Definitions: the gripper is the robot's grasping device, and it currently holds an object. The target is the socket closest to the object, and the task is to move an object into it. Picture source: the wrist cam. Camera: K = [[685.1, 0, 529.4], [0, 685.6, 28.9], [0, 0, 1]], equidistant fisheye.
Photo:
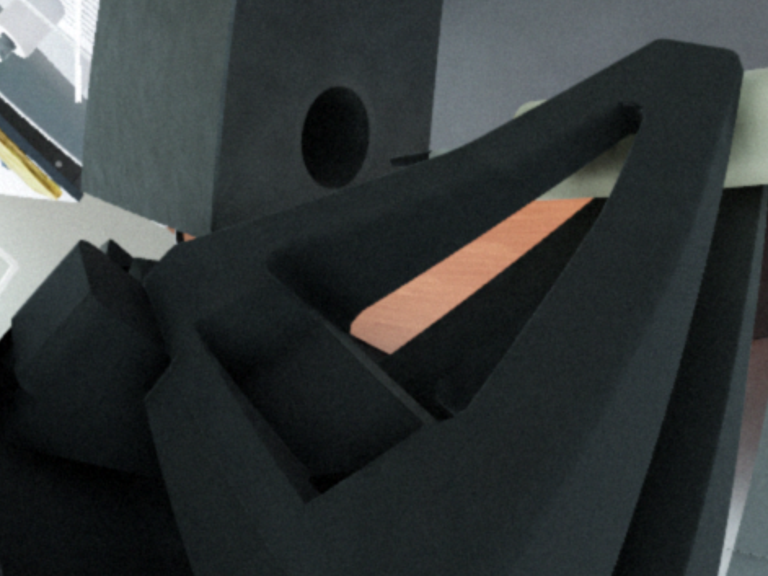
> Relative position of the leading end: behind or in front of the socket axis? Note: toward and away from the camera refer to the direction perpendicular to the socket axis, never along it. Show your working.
Leading end at (392, 162), socket at (337, 137)
Gap along the axis ≈ 17.5 mm
Pushed straight in, it lands at (323, 151)
Its miss has a component of 11.8 px toward the viewer
Scale that way ≈ 3.25 px/mm
Offset = 11.8 / 3.25 = 3.6 mm
=> In front

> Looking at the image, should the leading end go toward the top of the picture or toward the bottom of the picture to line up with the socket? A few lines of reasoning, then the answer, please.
Leading end at (392, 162), socket at (337, 137)
Gap along the axis ≈ 17.5 mm
Pushed straight in, it lands at (323, 151)
Its miss has a component of 15.2 px toward the bottom of the picture
Scale that way ≈ 4.93 px/mm
Offset = 15.2 / 4.93 = 3.1 mm
=> Up

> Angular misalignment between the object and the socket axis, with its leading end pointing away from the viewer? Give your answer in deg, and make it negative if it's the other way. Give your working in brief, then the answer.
If it were straight, the object would be seen about 54° from end-on
It's seen about 47° from end-on
Its rear end leans 54 - 47 = 7° toward the viewer, so its leading end points away from the viewer
=> 7
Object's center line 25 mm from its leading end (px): (504, 153)
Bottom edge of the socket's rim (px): (330, 189)
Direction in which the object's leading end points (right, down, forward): [-0.85, 0.17, 0.50]
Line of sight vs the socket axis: 49°
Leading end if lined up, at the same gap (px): (406, 147)
